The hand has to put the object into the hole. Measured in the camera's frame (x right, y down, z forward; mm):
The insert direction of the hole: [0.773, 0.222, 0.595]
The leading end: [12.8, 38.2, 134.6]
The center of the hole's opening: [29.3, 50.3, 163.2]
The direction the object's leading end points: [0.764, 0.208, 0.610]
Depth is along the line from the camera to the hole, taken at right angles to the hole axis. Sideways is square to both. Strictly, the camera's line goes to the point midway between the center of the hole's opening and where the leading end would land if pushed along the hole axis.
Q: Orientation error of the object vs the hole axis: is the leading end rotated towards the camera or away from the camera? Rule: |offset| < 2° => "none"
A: none
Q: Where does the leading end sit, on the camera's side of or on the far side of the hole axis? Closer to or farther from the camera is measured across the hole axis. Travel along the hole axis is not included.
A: Camera's side
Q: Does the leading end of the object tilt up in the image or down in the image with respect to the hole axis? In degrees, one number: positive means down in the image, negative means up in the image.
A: -1
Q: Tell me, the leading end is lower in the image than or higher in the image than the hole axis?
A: Higher
